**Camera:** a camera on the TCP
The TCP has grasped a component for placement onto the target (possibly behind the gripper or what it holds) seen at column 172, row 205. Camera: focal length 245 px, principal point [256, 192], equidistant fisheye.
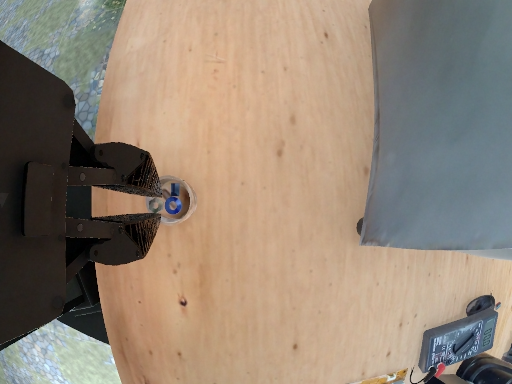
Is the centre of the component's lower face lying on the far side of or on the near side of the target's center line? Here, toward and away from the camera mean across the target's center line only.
far side
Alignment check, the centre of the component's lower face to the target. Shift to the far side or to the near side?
near side
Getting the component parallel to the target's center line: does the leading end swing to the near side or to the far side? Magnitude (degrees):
Unclear from this view: somewhere between 10 degrees to the near side and 34 degrees to the far side. I'd look again from closer, or from another side.
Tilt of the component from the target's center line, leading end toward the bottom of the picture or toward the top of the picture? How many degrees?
Hard to tell from this view: somewhere between 25 degrees up and 18 degrees down. A closer look or another angle would help.
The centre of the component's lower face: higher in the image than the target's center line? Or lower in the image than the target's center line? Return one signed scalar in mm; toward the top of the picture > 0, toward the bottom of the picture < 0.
0
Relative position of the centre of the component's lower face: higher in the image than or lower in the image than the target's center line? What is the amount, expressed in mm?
0 mm
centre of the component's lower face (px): [157, 205]
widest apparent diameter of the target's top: 18 px
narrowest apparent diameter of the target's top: 16 px
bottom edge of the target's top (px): [172, 214]
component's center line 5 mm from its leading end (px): [155, 205]
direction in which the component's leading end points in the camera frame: [-0.07, 0.06, 1.00]
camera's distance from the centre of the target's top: 22.5 cm
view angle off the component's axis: 19 degrees
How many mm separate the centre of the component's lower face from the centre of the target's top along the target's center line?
Can't tell exactly at this size: probably 11 to 35 mm. A closer look would help.
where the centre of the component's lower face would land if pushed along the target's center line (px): [163, 205]
